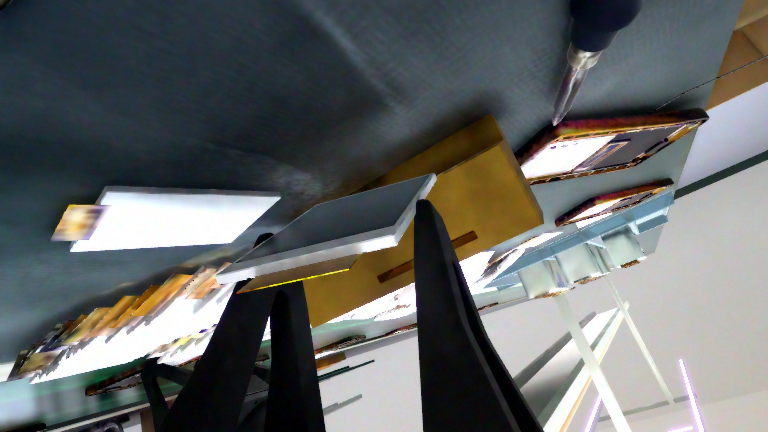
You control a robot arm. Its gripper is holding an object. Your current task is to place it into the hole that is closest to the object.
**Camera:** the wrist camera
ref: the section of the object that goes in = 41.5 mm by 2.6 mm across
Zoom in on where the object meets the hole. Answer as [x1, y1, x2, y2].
[130, 0, 550, 420]
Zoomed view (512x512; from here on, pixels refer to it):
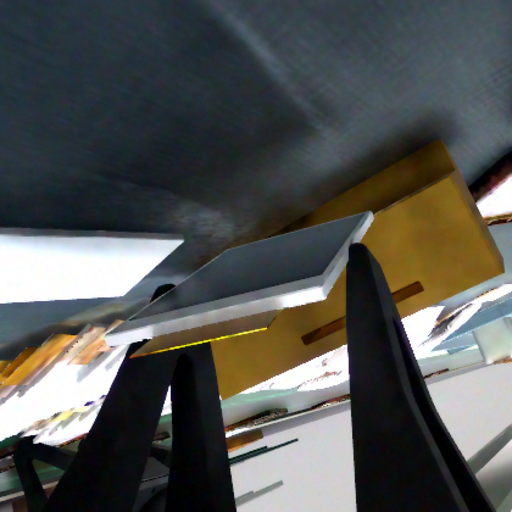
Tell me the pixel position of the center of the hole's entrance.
(359, 314)
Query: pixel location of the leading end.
(297, 234)
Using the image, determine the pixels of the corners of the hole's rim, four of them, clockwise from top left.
(300, 336), (419, 280), (424, 290), (305, 346)
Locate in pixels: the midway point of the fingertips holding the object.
(266, 271)
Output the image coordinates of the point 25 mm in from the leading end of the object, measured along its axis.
(270, 262)
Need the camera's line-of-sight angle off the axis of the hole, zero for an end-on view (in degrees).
22
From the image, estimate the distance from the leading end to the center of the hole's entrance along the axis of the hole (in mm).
22
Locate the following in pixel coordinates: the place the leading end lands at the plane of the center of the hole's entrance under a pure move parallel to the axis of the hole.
(321, 222)
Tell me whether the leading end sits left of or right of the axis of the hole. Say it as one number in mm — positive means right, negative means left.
-12
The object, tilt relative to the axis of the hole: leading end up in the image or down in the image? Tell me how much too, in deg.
5 deg up
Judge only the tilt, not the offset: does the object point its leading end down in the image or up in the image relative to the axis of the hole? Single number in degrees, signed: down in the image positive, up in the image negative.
-5
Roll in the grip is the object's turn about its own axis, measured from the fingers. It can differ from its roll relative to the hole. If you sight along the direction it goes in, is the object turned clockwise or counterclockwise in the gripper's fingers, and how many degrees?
Counterclockwise, 2 degrees
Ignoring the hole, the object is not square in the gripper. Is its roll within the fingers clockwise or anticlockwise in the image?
Anticlockwise
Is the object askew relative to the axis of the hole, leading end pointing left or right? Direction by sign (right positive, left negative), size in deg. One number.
-5
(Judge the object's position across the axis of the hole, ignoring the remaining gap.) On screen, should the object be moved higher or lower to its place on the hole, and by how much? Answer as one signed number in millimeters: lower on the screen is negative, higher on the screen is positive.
-28 mm
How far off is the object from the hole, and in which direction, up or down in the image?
28 mm up
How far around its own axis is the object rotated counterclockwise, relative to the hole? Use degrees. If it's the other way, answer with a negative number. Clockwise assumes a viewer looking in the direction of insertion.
-14
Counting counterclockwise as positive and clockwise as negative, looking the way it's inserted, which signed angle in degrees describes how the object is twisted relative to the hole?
-14°
